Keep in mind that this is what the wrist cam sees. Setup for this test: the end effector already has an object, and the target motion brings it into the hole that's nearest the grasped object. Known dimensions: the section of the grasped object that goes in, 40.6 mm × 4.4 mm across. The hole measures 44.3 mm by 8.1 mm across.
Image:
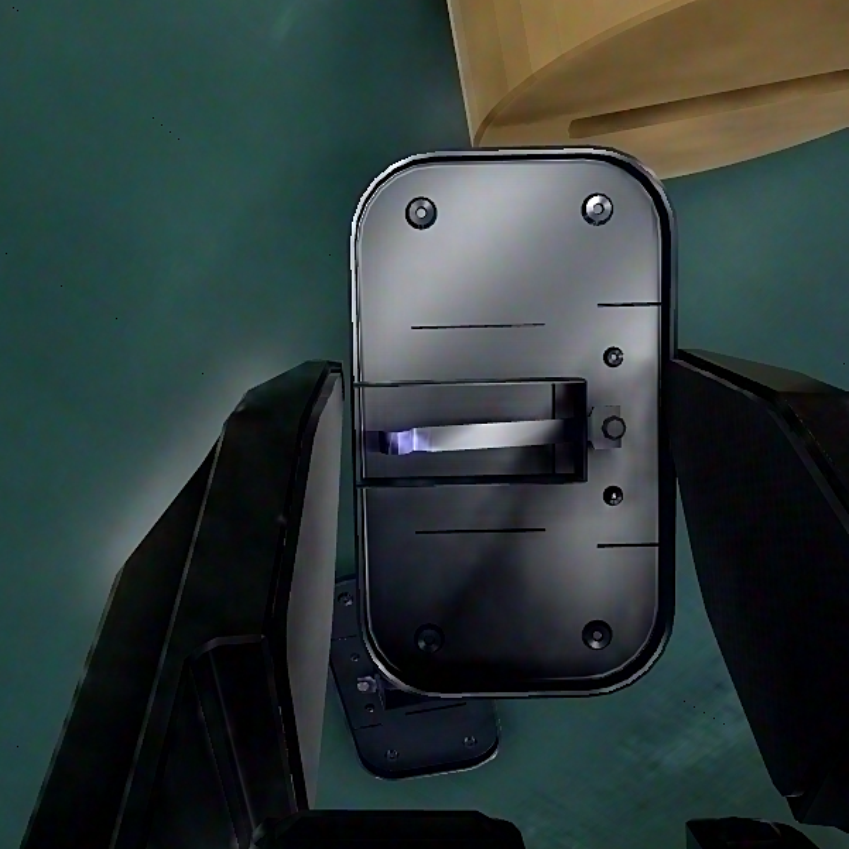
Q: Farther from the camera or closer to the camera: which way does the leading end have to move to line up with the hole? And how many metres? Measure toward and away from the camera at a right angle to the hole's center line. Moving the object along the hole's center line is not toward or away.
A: Farther, 0.0164 m
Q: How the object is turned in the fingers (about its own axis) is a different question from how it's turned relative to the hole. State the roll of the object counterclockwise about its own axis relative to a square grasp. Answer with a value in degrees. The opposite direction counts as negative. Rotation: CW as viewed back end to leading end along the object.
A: -2
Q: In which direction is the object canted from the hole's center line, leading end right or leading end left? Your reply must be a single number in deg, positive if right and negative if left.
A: 10
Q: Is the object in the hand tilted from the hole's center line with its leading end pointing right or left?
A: Right
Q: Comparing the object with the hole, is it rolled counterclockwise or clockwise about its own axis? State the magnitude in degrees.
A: Clockwise, 2°
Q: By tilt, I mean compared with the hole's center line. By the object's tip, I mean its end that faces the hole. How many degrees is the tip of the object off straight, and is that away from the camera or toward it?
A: 3°, toward the camera
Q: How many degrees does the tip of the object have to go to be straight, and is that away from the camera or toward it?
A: 3°, away from the camera
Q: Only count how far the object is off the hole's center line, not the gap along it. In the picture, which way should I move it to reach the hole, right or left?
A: right
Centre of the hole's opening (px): [734, 100]
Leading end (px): [509, 150]
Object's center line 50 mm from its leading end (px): [513, 547]
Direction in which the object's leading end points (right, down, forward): [-0.02, -1.00, -0.09]
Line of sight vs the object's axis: 77°
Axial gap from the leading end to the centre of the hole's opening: 0.0037 m
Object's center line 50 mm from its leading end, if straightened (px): [578, 550]
